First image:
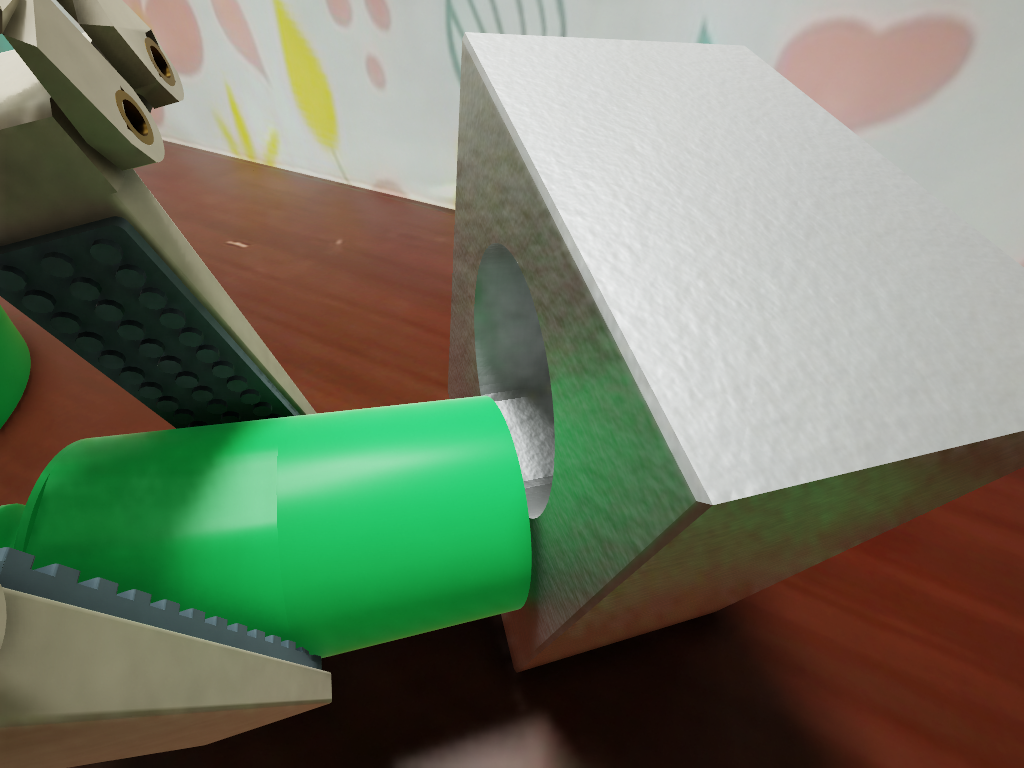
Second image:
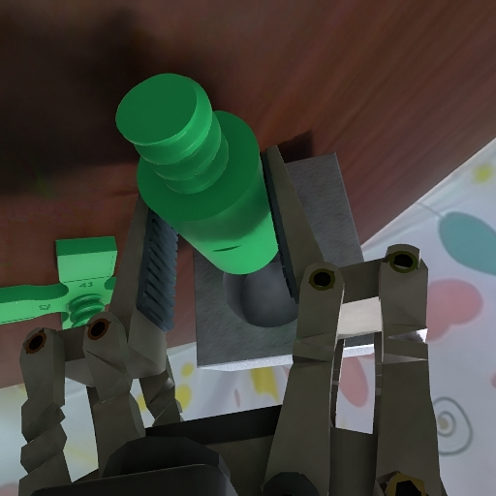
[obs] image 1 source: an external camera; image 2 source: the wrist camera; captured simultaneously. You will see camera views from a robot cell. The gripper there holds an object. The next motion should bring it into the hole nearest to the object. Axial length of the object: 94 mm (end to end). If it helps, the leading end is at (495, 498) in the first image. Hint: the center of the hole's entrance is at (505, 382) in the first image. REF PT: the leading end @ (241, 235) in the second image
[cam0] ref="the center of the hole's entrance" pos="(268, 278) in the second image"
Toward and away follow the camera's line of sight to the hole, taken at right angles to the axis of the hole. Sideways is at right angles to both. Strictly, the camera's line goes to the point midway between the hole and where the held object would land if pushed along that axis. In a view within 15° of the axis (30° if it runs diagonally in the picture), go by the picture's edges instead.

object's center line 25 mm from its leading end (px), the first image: (367, 520)
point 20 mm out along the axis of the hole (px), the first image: (388, 399)
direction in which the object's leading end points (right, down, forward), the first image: [0.95, -0.10, 0.30]
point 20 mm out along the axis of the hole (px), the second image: (261, 265)
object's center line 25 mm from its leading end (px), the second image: (229, 215)
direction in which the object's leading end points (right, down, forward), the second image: [0.21, 0.32, 0.92]
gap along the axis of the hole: 0.0018 m
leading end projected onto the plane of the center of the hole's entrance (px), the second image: (242, 236)
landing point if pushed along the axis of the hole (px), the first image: (504, 496)
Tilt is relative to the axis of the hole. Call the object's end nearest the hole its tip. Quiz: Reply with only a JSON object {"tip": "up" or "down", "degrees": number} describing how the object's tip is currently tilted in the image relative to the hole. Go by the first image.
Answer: {"tip": "down", "degrees": 2}
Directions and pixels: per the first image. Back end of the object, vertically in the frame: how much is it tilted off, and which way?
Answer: 2°, up
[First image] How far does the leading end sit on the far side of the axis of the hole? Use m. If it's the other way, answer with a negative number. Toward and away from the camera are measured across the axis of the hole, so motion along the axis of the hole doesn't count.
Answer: +0.0173
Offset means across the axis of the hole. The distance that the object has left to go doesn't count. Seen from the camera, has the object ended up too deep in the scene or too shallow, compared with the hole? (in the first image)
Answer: Too deep
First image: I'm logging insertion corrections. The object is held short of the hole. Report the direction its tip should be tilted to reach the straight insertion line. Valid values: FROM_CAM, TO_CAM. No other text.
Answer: TO_CAM
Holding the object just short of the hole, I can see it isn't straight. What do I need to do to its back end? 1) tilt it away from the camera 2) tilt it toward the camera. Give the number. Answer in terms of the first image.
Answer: 1
